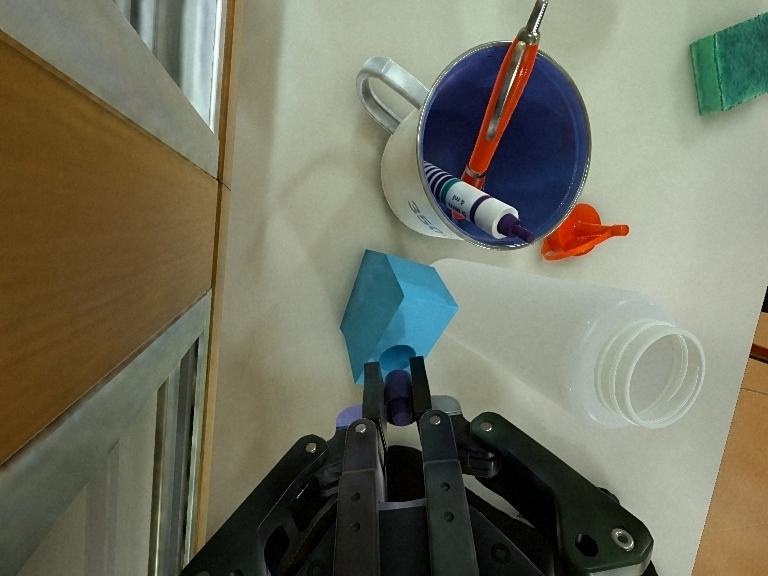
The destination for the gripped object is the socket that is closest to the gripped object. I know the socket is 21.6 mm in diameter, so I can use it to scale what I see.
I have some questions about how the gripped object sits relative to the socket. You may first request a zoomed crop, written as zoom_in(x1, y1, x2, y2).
zoom_in(310, 330, 460, 480)
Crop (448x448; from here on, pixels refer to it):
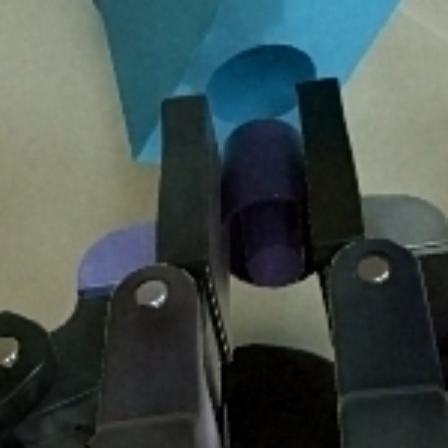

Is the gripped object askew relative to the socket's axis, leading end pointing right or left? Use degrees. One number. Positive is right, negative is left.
+8

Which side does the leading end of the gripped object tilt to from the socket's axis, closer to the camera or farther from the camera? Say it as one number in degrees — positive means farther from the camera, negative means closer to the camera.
+16
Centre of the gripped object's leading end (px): (264, 152)
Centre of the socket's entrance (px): (260, 85)
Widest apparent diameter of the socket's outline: 115 px
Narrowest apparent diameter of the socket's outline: 74 px
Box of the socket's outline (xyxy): [204, 44, 316, 124]
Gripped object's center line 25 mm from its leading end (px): (274, 253)
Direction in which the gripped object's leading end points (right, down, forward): [-0.02, -0.40, 0.92]
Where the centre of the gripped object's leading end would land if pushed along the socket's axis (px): (246, 97)
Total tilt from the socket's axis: 18°
